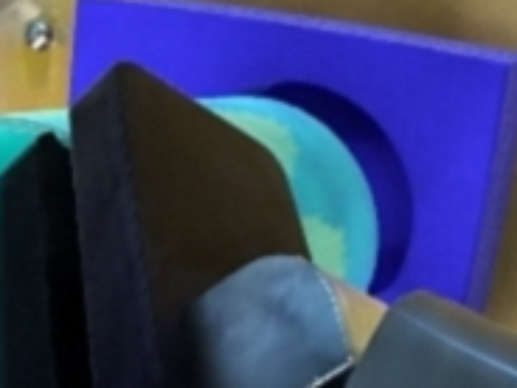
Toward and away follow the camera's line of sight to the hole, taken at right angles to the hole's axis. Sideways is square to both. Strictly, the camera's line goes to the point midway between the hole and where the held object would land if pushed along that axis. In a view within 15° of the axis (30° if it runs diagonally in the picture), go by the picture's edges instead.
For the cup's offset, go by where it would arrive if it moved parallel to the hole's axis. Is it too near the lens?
Yes
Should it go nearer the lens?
No
